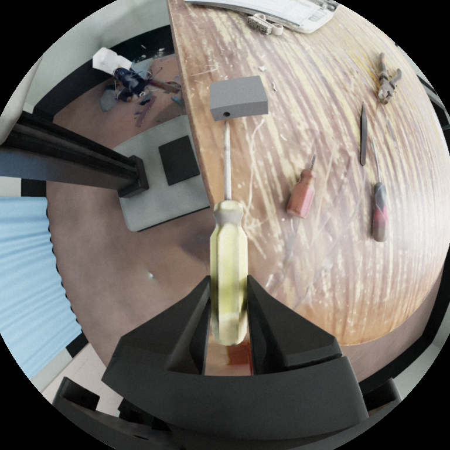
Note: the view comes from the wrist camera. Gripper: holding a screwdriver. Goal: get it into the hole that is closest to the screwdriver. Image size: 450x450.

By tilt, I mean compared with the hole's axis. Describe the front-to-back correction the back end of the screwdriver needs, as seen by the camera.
Leaning toward the camera
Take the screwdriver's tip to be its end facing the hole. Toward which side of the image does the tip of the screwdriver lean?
Right
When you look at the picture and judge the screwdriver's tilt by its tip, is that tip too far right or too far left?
The tip is too far right.
